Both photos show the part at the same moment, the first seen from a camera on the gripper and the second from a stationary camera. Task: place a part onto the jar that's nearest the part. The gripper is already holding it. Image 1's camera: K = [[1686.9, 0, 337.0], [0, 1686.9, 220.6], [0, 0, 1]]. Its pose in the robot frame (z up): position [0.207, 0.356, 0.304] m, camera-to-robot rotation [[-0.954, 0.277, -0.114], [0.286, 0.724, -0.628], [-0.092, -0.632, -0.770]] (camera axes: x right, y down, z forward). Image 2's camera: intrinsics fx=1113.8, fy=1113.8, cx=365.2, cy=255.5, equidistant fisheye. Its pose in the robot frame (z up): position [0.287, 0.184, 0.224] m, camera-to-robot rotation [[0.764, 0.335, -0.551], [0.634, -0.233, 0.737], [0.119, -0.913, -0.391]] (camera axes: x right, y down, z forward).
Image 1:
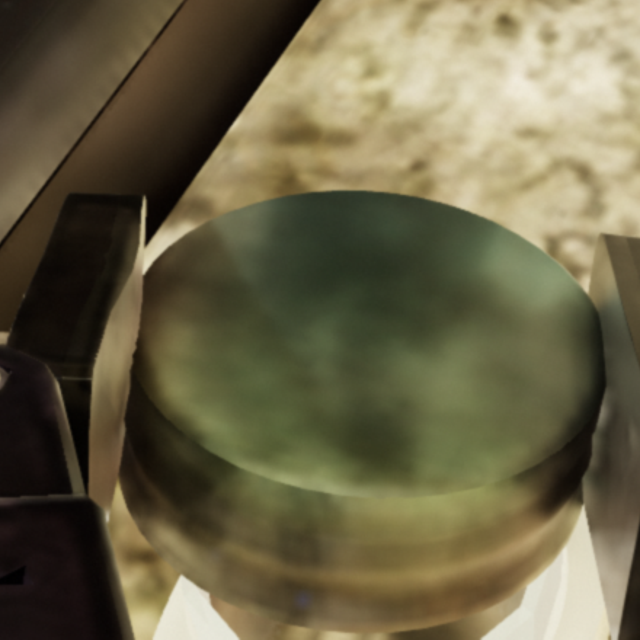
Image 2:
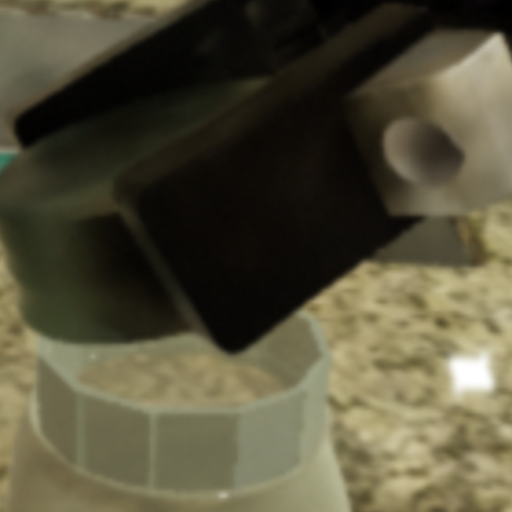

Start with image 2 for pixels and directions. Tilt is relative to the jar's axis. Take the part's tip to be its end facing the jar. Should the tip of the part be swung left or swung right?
It should be swung left.
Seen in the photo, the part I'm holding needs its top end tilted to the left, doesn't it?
No
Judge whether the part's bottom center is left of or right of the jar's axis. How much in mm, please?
0.1 mm right
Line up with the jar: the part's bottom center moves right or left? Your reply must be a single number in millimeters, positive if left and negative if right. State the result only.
0.1
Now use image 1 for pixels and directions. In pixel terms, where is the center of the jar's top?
(364, 514)
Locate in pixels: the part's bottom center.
(352, 453)
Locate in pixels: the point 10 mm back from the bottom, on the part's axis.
(361, 371)
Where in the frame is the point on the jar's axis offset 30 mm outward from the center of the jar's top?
(337, 341)
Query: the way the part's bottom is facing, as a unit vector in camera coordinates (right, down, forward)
[-0.07, 0.82, 0.56]
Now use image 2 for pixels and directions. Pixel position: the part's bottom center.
(188, 256)
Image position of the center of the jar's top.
(183, 337)
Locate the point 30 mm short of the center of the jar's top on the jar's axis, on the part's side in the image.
(197, 116)
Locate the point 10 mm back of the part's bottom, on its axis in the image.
(167, 183)
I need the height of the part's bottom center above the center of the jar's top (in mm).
11.7
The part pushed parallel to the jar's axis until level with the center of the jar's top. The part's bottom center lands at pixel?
(184, 337)
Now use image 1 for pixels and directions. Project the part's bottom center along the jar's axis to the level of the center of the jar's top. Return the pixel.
(362, 514)
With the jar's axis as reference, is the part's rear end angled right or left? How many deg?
11 degrees right
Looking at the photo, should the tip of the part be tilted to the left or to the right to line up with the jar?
To the right.
